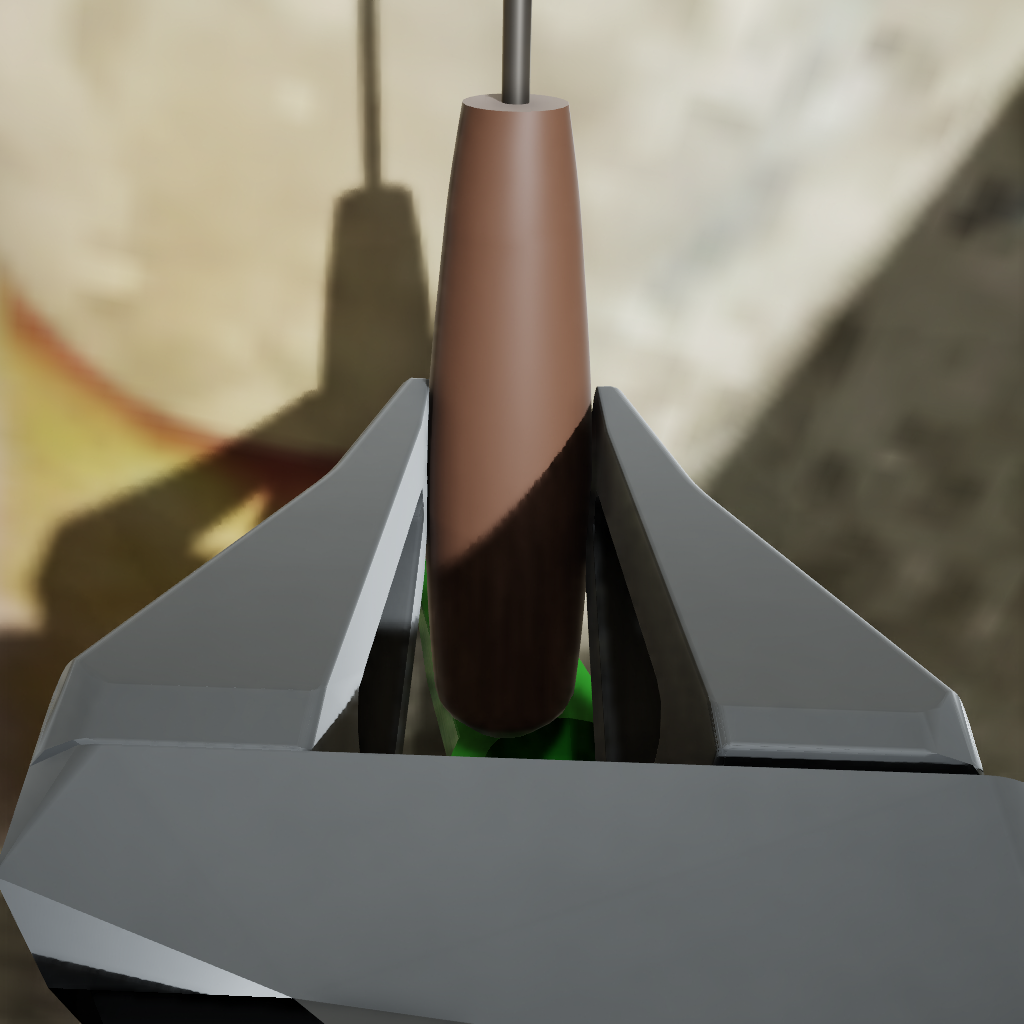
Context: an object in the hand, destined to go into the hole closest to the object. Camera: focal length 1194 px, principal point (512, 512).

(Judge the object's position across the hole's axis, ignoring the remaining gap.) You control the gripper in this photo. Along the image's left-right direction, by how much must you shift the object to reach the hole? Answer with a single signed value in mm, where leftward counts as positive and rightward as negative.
-6.7 mm

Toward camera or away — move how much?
4.6 mm toward the camera.

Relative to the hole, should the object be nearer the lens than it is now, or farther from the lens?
Nearer

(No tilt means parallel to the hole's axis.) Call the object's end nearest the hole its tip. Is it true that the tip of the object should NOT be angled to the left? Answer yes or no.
yes

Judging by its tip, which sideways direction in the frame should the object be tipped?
Right
